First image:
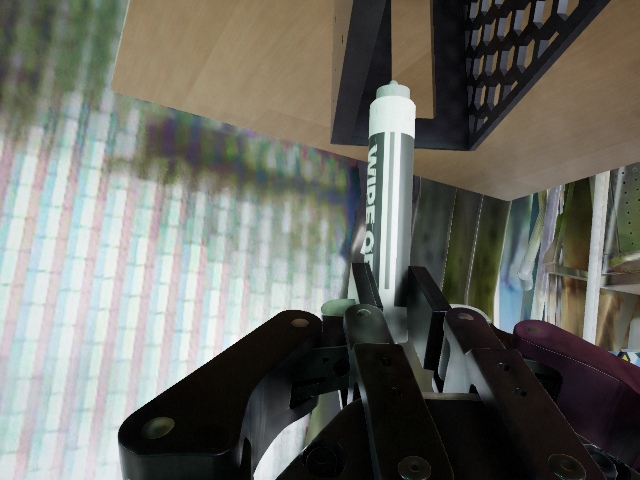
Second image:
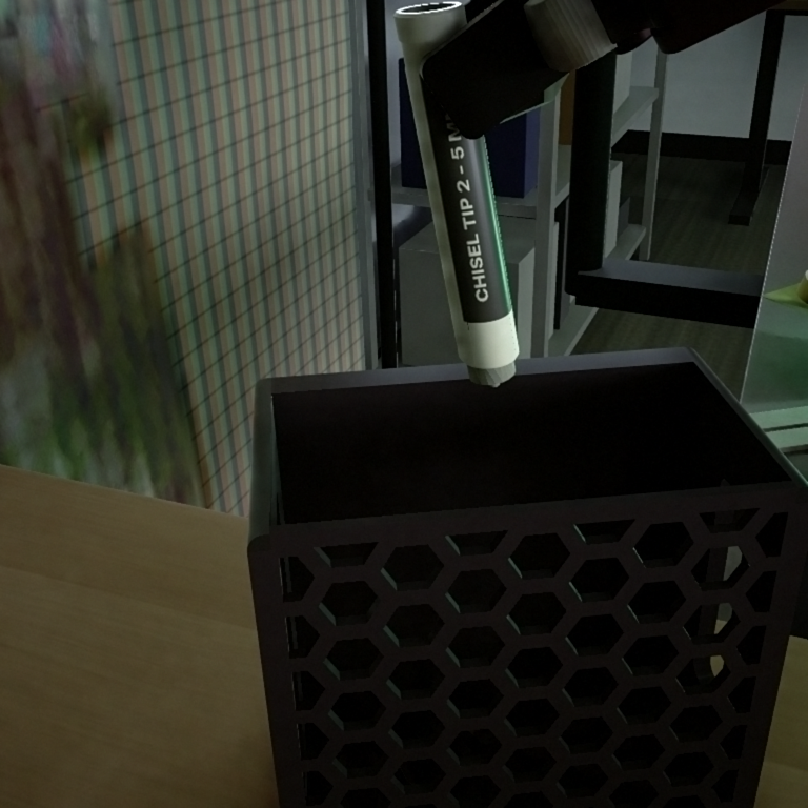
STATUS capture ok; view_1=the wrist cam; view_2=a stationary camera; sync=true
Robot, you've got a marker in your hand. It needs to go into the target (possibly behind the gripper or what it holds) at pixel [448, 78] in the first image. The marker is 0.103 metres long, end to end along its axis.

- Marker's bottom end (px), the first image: (393, 80)
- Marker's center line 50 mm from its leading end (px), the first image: (388, 205)
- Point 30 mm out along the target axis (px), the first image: (450, 148)
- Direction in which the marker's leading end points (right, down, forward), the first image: [0.05, -1.00, 0.08]
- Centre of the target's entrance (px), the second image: (508, 433)
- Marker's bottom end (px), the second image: (494, 386)
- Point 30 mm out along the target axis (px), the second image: (511, 329)
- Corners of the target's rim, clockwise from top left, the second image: (270, 393), (693, 361), (793, 480), (268, 526)
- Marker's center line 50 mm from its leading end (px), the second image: (467, 218)
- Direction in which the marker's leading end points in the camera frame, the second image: [0.19, 0.86, 0.48]
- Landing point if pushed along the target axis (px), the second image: (494, 393)
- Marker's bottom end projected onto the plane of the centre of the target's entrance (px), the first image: (393, 75)
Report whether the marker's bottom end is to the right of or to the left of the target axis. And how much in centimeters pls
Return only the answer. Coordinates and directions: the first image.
Left, 2.1 cm
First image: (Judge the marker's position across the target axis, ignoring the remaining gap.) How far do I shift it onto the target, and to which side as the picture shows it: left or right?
21 mm to the right
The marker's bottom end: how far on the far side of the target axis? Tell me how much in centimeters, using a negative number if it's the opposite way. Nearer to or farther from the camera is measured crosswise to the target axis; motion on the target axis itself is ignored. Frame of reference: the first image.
-0.6
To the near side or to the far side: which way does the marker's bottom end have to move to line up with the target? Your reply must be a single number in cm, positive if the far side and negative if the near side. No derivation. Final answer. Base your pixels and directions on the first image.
0.6
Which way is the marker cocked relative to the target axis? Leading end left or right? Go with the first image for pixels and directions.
Right
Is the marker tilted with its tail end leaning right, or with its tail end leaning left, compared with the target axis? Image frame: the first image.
Left
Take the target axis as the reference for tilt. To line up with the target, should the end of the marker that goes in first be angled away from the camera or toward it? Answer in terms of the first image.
away
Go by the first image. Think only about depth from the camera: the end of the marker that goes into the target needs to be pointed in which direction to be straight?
Away from the camera
